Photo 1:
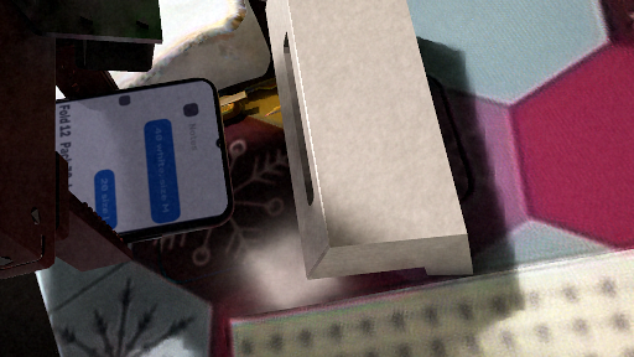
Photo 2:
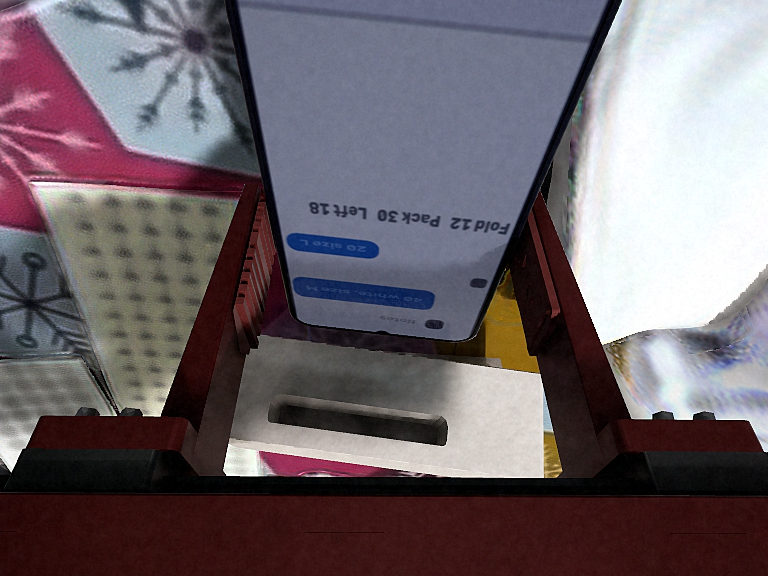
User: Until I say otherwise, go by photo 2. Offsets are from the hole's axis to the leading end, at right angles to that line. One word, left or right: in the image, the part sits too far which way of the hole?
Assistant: right
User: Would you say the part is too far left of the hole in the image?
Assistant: No
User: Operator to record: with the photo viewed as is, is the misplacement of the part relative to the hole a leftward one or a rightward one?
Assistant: Rightward
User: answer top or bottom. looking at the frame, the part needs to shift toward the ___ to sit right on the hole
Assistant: bottom
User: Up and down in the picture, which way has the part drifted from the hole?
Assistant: Up
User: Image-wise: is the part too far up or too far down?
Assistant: Too far up
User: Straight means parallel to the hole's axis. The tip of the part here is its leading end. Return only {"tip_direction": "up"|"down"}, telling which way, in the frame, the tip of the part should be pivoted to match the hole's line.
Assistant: {"tip_direction": "up"}
